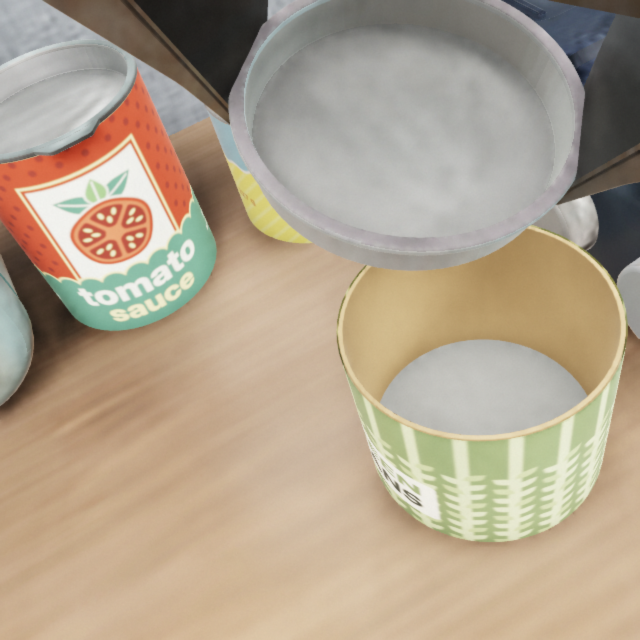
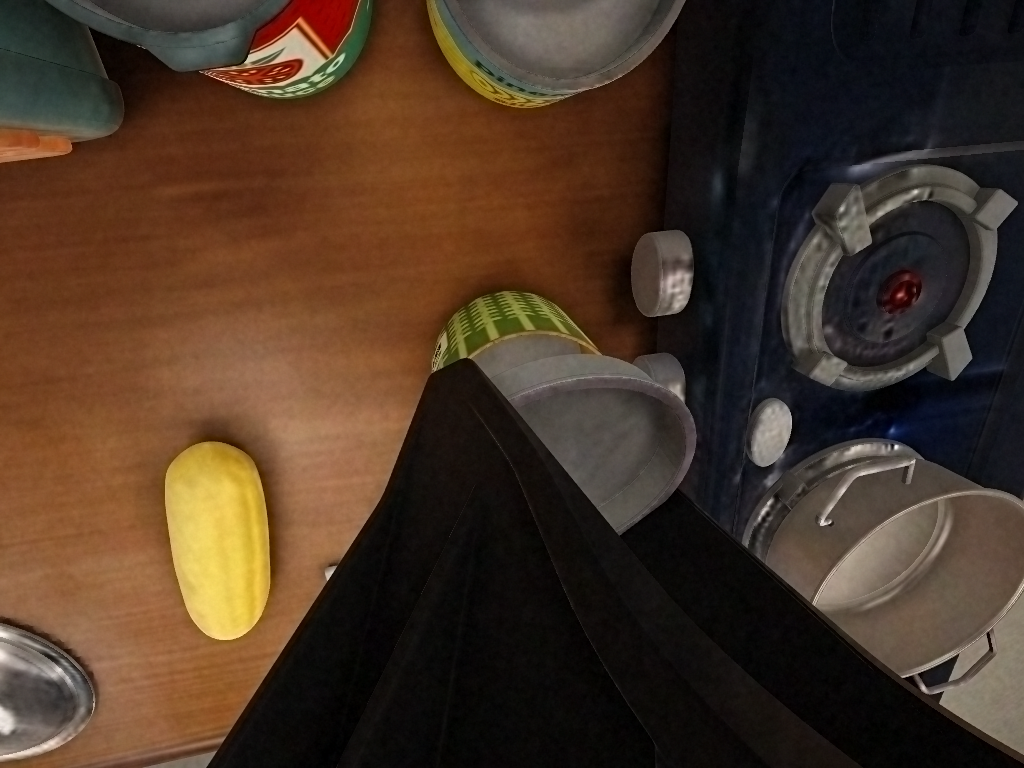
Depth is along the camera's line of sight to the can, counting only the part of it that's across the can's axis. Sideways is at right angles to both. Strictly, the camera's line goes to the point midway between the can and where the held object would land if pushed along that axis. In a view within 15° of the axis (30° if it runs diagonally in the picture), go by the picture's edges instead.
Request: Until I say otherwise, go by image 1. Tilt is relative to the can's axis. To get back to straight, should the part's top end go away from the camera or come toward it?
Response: Away

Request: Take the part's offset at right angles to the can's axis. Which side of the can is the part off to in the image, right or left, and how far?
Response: Left, 11.4 mm

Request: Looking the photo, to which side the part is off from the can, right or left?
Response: Left

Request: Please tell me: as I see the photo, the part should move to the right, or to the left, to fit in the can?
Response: To the right

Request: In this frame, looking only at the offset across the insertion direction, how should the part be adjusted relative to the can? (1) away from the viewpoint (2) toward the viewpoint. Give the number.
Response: 2

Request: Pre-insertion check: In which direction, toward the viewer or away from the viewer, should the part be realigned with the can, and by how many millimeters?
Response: Toward the viewer, 11.0 mm

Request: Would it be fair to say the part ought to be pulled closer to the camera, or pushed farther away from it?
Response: pulled

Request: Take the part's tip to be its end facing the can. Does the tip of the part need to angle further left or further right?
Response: Further right

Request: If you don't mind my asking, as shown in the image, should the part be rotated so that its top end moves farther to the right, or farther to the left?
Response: Its top end should move 13° farther to the left.
